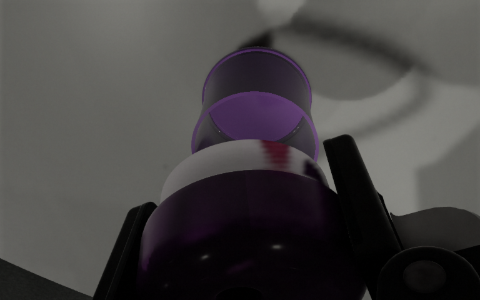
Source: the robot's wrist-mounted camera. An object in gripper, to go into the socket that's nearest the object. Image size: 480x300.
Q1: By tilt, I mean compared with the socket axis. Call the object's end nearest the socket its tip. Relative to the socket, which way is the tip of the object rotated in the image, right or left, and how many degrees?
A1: Left, 7 degrees
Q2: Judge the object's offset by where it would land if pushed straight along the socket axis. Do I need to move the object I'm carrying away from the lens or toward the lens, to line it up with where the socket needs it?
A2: I need to move it away from the lens.
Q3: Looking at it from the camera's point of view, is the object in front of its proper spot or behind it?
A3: front
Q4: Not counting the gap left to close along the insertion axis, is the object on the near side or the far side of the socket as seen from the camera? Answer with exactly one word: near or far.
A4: near
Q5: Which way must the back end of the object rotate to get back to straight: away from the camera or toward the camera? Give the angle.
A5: Toward the camera, 11°
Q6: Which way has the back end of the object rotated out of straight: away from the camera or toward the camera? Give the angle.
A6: Away from the camera, 11°
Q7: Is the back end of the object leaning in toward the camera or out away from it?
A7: away
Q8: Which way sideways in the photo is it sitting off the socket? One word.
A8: left
